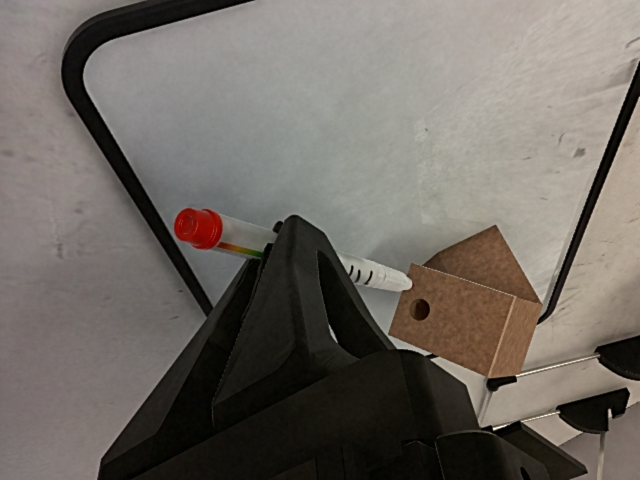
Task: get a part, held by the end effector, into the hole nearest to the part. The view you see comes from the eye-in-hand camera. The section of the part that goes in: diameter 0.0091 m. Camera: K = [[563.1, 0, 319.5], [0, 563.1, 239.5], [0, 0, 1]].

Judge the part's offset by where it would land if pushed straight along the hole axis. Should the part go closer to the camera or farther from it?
Farther
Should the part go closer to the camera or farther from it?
Farther
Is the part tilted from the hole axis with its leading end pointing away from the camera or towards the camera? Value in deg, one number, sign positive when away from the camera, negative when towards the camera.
1
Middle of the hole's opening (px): (419,309)
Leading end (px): (413,285)
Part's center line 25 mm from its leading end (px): (386,278)
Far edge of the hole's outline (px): (409,307)
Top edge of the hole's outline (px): (421,298)
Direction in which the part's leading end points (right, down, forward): [0.54, 0.18, 0.82]
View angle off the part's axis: 24°
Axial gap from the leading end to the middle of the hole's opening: 12.8 mm
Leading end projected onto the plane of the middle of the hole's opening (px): (425,288)
